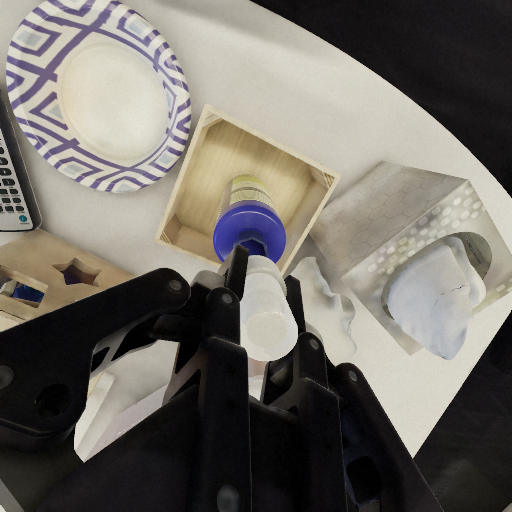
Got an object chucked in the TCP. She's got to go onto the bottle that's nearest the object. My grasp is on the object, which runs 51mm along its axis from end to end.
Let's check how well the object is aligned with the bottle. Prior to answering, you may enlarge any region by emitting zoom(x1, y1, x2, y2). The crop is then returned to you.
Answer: zoom(170, 170, 390, 390)
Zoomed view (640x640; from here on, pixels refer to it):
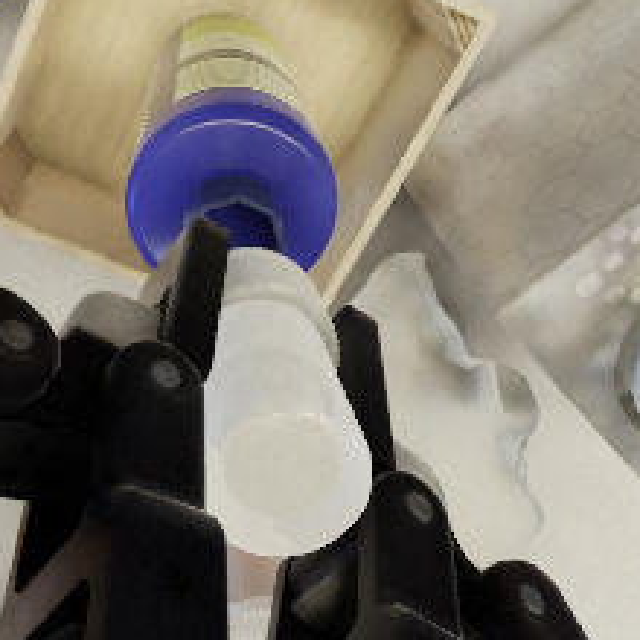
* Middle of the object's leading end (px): (245, 320)
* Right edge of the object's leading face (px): (321, 311)
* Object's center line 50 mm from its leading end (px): (286, 481)
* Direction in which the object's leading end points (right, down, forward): [-0.11, -0.32, 0.94]
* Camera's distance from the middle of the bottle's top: 18.1 cm
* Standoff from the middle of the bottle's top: 33.9 mm
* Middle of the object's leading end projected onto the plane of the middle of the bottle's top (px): (237, 244)
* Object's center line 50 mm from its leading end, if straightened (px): (264, 516)

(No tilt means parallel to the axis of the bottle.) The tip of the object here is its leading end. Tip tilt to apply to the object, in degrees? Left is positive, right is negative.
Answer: -3.4°

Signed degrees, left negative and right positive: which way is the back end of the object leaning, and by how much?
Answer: +3.4°

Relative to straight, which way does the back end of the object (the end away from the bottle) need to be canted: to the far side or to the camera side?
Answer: Far side
